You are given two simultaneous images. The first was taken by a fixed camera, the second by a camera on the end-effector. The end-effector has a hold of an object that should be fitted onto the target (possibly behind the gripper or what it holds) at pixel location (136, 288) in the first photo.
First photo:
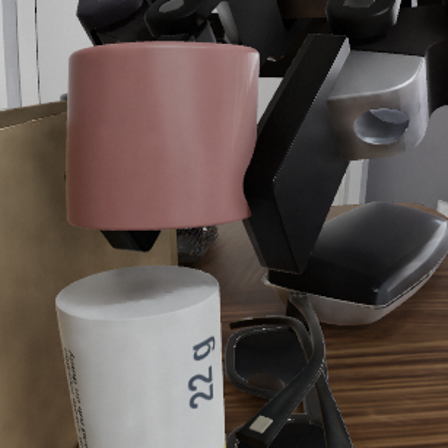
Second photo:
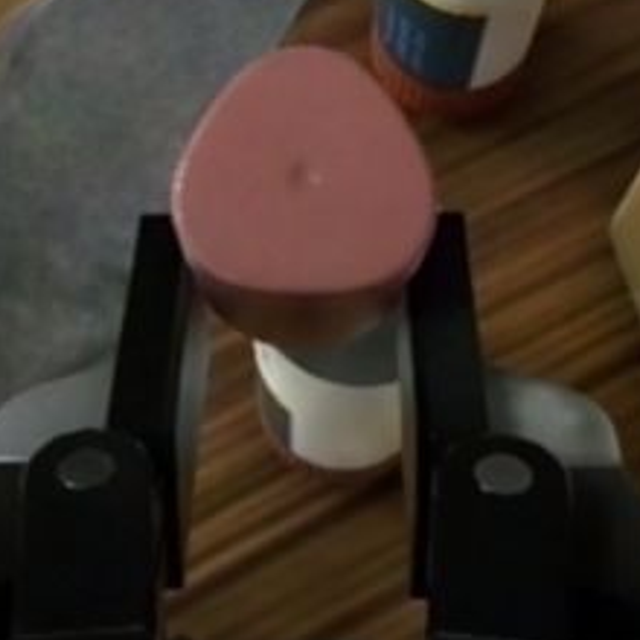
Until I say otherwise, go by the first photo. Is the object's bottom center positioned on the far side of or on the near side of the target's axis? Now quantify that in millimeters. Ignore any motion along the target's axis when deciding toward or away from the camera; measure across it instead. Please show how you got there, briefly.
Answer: The first photo: bottom at (161, 213), target at (136, 288)
The second photo: bottom at (302, 230), target at (359, 277)
Let g be the gap along the axis, d the offset away from the first photo's camera, and s the offset to the right in the first photo
s ≈ 4.6 mm
In the first photo it looks 10.8 mm out along the axis: 0.95 g + 0.31 d - 0.01 s = 10.8
In the second photo it looks 4.3 mm out along the axis: 0.26 g - 0.69 d - 0.68 s = 4.3
Solving: g = 13.3 mm, d = -5.8 mm
=> Near side, 5.8 mm

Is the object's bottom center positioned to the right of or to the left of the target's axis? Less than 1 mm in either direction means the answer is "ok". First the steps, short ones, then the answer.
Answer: Bottom at (161, 213), target at (136, 288)
Gap along the axis ≈ 13.3 mm
Pushed straight on, it lands at (166, 297)
Its miss has a component of 29.2 px right
Scale that way ≈ 6.29 px/mm
Offset = 29.2 / 6.29 = 4.6 mm
=> Right

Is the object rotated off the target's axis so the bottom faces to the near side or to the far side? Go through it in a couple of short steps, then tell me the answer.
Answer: If it were straight, the object would be seen about 78° from end-on
It's seen about 81° from end-on
Its tail end leans 81 - 78 = 3° to the far side, so its bottom points to the near side
=> Near side

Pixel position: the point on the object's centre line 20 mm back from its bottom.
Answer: (158, 80)

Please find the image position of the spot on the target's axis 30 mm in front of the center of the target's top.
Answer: (123, 104)

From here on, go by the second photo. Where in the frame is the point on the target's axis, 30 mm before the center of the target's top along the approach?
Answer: (371, 203)

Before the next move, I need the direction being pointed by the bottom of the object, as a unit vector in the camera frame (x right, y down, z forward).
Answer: [0.04, 0.31, 0.95]

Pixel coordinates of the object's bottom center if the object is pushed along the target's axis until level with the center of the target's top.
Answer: (301, 261)
